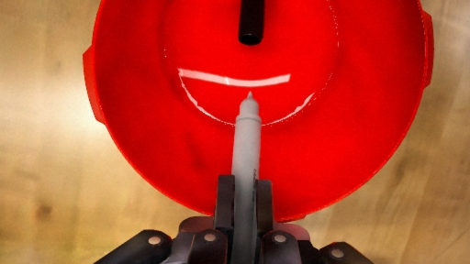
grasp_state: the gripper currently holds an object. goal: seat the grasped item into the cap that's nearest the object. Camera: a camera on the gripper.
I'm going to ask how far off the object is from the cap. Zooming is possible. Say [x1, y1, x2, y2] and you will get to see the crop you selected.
[170, 10, 330, 170]
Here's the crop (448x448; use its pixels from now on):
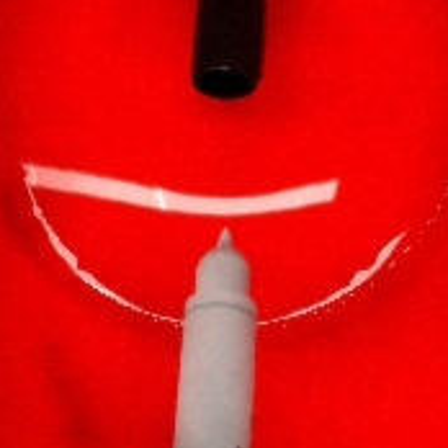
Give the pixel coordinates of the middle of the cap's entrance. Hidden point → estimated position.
[224, 84]
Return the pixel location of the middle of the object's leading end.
[226, 229]
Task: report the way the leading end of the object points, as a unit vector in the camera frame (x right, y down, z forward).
[0.07, -0.88, 0.47]
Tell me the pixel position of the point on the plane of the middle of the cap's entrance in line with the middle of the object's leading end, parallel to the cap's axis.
[236, 78]
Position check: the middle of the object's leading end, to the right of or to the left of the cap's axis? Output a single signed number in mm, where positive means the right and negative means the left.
2
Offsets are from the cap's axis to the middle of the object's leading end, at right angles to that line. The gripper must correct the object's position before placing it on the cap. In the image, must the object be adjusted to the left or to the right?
To the left
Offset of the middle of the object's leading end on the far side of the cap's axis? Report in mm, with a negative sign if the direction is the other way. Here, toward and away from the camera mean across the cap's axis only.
-3
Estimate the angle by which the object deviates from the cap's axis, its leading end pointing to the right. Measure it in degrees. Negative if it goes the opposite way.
0
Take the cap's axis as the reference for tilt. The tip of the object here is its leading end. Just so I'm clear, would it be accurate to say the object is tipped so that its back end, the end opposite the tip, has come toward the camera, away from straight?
Yes
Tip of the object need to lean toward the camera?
Yes
